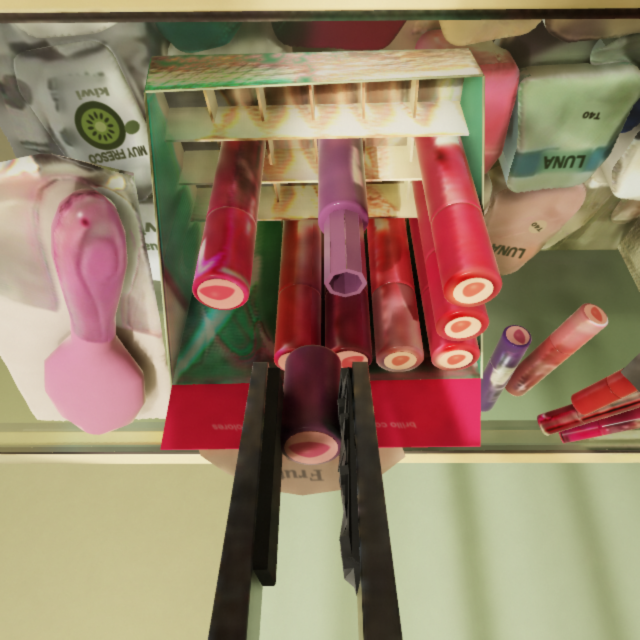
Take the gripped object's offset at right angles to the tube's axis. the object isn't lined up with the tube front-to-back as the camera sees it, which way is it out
back, away from the camera

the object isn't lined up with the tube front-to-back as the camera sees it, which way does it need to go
forward, toward the camera

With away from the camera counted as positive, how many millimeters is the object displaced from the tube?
15.1 mm

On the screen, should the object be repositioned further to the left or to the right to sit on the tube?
It should be repositioned further to the right.

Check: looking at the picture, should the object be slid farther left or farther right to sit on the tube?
Farther right

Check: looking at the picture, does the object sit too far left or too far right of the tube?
Too far left

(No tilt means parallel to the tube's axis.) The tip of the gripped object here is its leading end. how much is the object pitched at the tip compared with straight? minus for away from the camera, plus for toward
-12.7°

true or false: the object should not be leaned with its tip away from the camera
true
